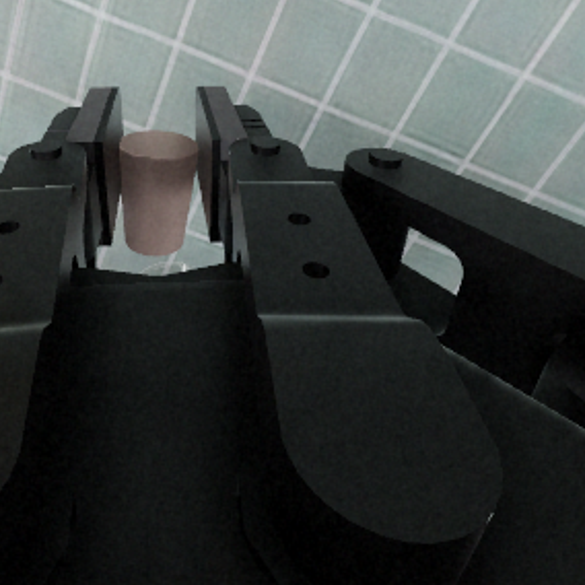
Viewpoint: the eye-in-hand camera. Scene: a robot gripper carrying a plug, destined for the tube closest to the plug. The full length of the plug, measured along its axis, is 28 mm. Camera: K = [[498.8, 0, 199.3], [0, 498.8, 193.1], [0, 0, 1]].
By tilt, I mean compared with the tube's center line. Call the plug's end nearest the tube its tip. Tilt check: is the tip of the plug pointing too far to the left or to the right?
left
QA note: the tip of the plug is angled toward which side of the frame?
Left
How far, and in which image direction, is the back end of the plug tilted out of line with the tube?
4.6° to the right
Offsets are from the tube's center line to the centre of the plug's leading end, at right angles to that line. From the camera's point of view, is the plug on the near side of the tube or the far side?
The near side.
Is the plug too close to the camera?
Yes.
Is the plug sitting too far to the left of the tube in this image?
Yes
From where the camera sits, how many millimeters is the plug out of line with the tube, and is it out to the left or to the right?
4 mm, to the left
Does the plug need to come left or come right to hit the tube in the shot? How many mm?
Right, 4 mm
